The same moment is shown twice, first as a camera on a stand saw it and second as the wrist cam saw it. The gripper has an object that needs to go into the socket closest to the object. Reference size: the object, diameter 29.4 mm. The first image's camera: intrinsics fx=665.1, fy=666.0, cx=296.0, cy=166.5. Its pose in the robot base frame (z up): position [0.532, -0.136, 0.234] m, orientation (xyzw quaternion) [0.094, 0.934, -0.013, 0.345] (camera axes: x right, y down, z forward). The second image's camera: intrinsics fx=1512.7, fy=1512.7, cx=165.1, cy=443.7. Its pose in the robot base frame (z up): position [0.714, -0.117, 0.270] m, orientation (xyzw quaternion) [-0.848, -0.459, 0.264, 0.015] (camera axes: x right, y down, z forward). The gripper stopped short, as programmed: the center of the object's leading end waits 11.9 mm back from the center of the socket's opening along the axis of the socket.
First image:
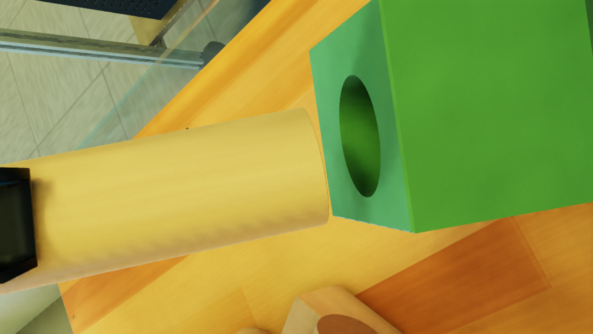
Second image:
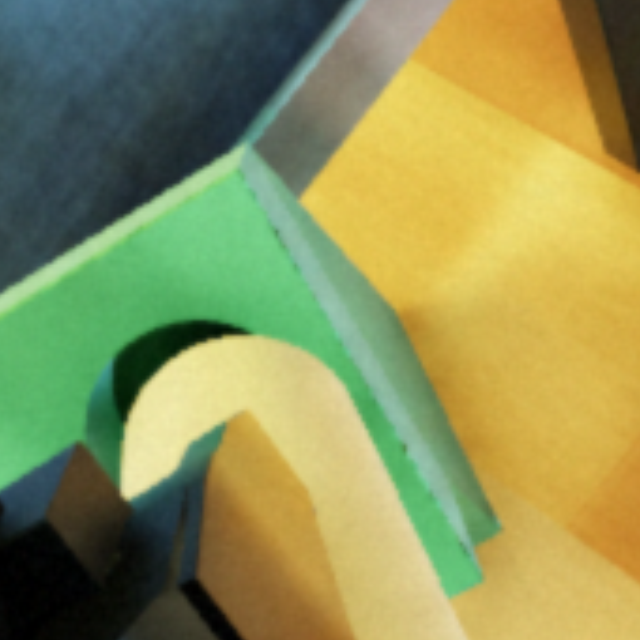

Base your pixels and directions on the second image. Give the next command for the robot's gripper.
Swing the object's rear end 4.9° left and 2.2° toward the top of the picture, pivoting on its leading end. Shift the object 0.59 cm left and 0.09 cm toward the bottom of the picture. Then slide it straight in.
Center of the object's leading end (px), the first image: x=313, y=166
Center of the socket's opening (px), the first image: x=358, y=136
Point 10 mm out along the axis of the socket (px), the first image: x=319, y=142
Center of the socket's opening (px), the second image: x=199, y=434
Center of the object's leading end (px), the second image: x=243, y=452
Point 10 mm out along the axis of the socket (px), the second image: x=195, y=455
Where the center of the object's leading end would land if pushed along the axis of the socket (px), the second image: x=245, y=428
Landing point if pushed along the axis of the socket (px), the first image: x=358, y=159
